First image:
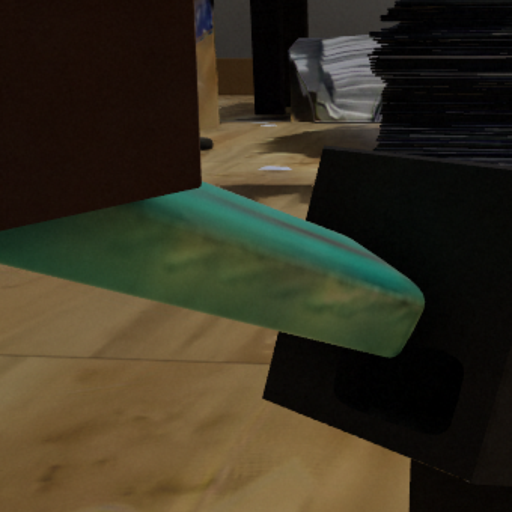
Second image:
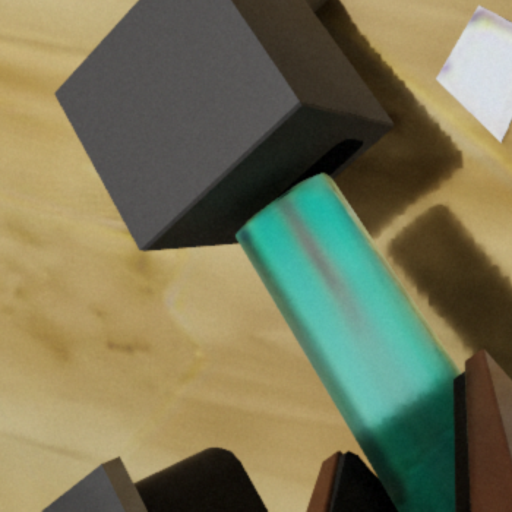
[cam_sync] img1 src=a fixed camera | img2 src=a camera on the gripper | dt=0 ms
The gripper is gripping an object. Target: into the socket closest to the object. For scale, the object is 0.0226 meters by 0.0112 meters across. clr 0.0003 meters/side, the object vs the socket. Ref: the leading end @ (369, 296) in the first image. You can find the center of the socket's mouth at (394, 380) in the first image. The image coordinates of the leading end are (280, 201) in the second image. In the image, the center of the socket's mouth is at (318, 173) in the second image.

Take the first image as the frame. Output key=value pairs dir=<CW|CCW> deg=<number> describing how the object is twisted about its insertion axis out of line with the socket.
dir=CW deg=17.0

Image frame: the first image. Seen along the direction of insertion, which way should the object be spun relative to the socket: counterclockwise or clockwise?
It should be spun counterclockwise.

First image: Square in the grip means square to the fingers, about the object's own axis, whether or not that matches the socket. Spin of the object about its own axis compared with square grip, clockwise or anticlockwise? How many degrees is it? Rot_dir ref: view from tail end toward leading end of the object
12.4° clockwise

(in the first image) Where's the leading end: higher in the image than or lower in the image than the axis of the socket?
higher

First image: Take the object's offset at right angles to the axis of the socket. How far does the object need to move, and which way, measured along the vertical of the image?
11 mm toward the bottom

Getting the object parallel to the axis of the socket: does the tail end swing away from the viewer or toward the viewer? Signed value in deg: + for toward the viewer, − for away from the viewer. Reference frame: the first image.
-0.6

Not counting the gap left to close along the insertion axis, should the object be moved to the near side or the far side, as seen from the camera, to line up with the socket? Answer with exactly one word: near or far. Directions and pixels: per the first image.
near

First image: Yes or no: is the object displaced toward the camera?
No

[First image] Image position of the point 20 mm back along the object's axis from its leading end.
(267, 264)

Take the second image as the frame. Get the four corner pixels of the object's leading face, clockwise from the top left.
(228, 227), (316, 165), (330, 177), (248, 235)

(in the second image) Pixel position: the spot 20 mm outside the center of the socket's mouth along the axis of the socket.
(368, 248)

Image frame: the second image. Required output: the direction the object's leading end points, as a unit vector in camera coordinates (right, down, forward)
[-0.53, -0.78, 0.34]

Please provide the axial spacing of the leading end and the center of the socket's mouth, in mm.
3

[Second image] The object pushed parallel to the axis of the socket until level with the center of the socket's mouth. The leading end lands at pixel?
(273, 189)

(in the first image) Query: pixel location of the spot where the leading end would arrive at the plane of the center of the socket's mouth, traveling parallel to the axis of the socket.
(383, 300)

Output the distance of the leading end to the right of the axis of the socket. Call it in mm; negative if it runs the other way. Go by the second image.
-10

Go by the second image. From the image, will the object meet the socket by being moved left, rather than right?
No
